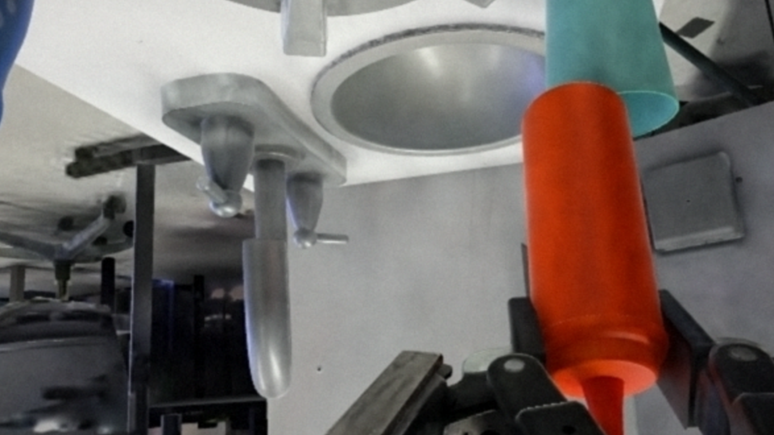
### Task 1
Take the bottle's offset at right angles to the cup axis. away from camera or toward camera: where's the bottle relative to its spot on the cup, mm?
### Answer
toward camera, 26.7 mm
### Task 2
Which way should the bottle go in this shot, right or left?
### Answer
It should go right.
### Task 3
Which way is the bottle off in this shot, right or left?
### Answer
It's off to the left.
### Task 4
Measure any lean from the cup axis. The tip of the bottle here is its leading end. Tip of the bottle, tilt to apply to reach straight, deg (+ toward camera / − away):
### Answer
23.8°
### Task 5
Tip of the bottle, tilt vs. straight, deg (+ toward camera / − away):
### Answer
-23.8°
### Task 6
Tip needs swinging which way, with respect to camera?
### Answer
Toward the camera.
